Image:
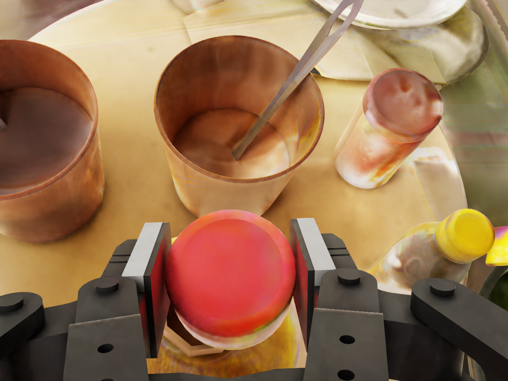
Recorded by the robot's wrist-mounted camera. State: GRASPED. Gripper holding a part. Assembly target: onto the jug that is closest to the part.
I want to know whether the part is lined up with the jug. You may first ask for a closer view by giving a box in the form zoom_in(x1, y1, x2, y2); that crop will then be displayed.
zoom_in(90, 181, 290, 381)
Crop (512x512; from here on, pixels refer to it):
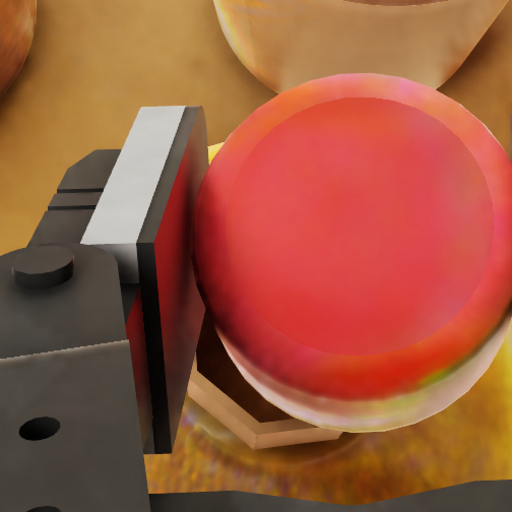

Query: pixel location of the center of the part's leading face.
(364, 277)

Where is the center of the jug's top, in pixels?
(292, 319)

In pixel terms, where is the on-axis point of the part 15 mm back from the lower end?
(361, 240)

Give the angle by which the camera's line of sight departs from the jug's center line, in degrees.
11.6

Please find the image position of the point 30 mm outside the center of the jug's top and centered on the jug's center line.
(303, 264)

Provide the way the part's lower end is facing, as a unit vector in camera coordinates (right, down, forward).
[-0.02, 0.44, 0.90]

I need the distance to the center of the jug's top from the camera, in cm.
18.3 cm

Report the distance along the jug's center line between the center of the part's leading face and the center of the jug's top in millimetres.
Hard to tell when looking along the axis: about 6 to 25 mm. A side view would settle it.

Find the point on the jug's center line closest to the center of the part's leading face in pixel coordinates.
(299, 282)

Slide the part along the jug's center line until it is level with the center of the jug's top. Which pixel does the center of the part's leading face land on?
(349, 315)

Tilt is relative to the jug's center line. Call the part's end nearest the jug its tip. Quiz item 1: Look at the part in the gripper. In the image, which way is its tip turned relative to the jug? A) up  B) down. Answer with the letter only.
B

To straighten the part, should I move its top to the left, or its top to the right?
Top to the right

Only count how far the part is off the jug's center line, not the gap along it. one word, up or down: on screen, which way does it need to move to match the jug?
down

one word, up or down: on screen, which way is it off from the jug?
up
